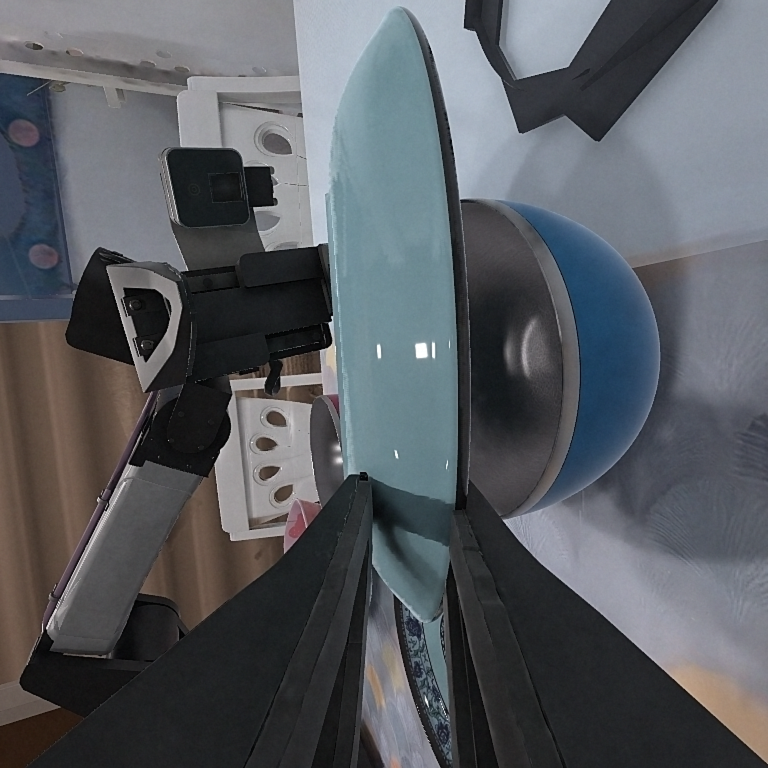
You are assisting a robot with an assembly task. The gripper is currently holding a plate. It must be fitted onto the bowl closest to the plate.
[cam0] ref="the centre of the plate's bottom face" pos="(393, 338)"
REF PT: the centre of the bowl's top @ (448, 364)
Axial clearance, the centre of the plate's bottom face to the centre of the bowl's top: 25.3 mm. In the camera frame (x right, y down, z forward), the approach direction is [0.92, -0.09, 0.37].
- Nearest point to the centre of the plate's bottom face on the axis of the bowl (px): (389, 369)
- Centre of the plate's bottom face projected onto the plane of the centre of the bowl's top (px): (454, 334)

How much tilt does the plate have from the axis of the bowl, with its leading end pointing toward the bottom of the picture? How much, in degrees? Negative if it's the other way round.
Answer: 1

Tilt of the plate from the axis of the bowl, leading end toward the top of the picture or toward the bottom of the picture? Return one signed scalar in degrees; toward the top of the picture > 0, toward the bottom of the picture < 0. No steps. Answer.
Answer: -1

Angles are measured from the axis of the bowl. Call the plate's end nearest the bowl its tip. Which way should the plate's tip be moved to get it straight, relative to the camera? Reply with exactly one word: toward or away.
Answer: away
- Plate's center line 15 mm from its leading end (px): (352, 340)
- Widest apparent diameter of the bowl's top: 325 px
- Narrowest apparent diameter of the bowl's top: 175 px
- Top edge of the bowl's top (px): (437, 207)
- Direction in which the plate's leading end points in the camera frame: [0.99, -0.07, 0.11]
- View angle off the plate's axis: 82°
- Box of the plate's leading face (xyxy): [369, 7, 473, 619]

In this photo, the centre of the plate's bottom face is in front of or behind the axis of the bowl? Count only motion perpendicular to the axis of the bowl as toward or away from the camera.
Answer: In front
